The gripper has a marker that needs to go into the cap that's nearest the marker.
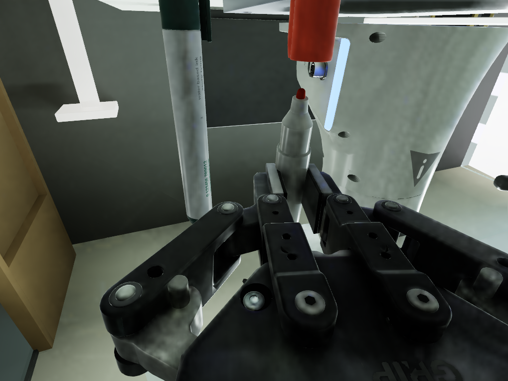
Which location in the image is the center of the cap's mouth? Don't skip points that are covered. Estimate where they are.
[310, 59]
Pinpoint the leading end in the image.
[301, 88]
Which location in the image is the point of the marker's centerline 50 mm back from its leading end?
[289, 178]
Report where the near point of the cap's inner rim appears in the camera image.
[310, 61]
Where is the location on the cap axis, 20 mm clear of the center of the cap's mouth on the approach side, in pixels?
[305, 109]
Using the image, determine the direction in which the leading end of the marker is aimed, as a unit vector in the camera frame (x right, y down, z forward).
[0.02, -0.75, -0.66]
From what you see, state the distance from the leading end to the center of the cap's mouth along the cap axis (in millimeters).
11.6 mm
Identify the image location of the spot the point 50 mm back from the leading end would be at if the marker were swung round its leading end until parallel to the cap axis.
[292, 189]
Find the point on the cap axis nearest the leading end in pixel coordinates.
[307, 89]
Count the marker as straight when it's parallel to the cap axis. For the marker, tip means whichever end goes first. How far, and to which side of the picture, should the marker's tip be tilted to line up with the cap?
3° to the left
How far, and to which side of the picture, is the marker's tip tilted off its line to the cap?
3° to the right
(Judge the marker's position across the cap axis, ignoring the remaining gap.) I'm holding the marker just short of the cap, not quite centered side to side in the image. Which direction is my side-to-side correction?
Rightward.
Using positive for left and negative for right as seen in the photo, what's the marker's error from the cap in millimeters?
+2.5 mm
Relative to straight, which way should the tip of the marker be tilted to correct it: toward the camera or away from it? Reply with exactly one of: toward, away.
away
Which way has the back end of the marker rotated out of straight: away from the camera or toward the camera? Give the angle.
Away from the camera, 11°
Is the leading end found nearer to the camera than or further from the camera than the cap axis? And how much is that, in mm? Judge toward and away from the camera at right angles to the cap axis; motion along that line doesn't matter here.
Hard to tell from this view: probably between 10.0 mm nearer and 7.0 mm further. I'd look again from closer, or from another side.
